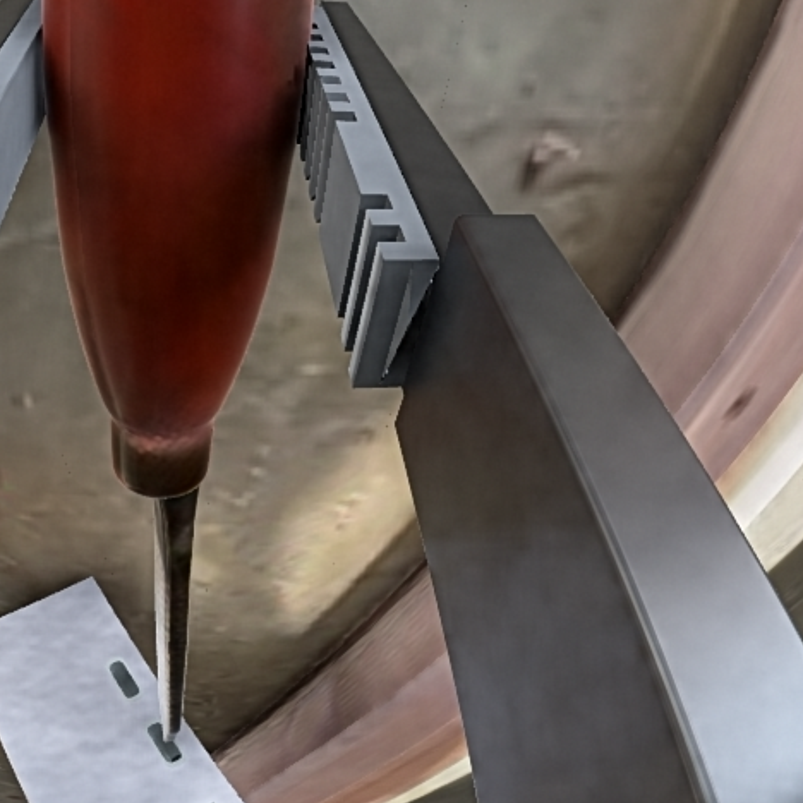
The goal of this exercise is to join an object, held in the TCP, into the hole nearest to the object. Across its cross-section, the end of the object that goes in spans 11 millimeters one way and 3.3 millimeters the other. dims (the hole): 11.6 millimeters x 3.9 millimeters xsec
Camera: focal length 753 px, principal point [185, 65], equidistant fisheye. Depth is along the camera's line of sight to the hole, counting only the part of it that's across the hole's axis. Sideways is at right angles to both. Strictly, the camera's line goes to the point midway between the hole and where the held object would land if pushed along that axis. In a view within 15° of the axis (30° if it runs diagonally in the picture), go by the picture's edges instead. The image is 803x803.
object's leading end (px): [169, 739]
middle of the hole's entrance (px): [164, 742]
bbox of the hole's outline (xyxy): [147, 722, 181, 762]
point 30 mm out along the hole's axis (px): [127, 693]
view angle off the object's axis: 27.6°
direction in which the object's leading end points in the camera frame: [-0.03, 0.98, 0.19]
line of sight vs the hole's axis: 24.9°
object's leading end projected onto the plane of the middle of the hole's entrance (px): [171, 741]
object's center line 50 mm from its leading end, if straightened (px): [103, 644]
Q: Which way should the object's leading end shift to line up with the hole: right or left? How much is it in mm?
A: left, 1.4 mm
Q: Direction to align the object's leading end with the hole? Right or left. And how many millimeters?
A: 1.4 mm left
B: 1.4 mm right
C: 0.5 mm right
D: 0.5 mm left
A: A
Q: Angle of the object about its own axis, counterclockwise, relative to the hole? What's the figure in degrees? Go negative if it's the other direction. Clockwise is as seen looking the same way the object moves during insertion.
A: -15.1
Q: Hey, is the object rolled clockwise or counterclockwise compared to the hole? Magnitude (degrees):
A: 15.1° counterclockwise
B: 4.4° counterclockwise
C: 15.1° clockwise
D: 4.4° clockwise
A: C
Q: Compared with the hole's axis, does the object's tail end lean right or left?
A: right
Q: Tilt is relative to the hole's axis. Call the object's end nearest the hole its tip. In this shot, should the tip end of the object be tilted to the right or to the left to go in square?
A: It should be tilted to the right.
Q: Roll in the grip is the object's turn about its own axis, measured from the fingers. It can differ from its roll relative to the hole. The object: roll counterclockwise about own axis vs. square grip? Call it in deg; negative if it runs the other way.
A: 13.5
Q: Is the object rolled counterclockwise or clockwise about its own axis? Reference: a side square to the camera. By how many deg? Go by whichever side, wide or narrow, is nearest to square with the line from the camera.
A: counterclockwise, 14.0°
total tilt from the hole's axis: 15.5°
